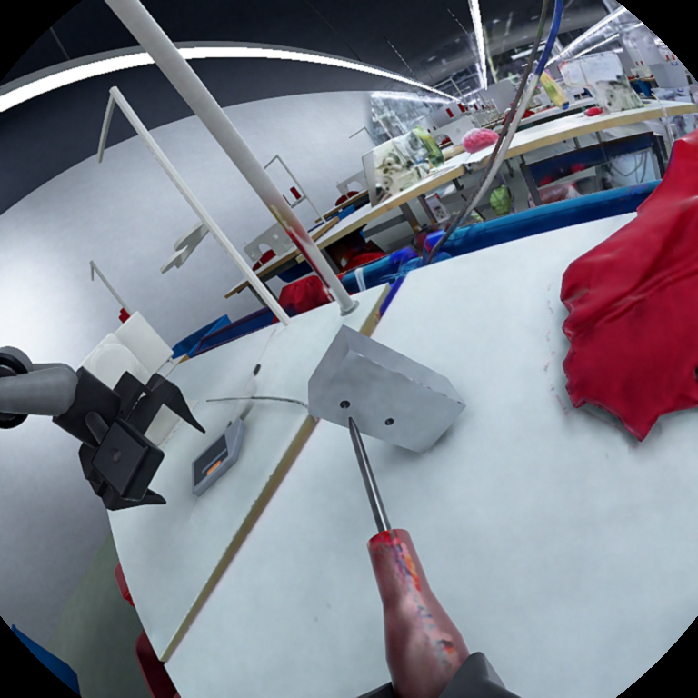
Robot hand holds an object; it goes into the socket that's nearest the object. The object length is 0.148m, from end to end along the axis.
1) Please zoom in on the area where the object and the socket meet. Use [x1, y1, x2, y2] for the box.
[300, 370, 400, 470]
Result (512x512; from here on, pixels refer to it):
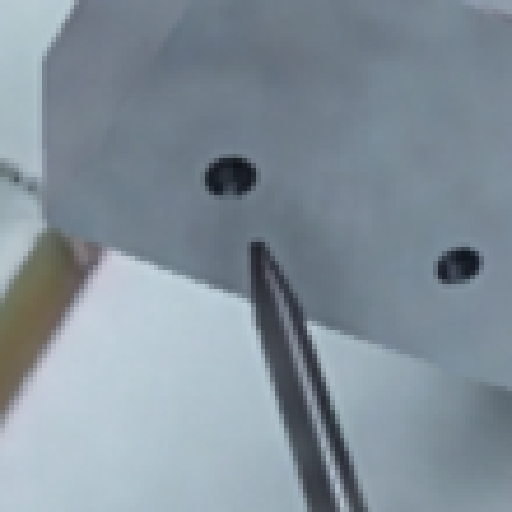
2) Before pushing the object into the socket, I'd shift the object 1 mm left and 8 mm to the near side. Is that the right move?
Not yet. Swing the object's tail end 3° left and 4° to the far side, pivoting on its leading end. Then make that move, and slide it straight in.
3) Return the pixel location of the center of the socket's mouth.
x=230, y=177
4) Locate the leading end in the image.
x=257, y=248
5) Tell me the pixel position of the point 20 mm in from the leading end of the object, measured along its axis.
x=294, y=369
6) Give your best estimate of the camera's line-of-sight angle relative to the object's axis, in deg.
37
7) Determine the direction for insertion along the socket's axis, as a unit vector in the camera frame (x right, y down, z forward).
[-0.12, -0.45, 0.89]
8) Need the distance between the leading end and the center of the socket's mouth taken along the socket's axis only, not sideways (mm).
2
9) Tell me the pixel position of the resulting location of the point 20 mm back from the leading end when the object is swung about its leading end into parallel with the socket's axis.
x=283, y=382
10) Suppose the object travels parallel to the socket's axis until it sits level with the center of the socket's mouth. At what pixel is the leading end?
x=254, y=234
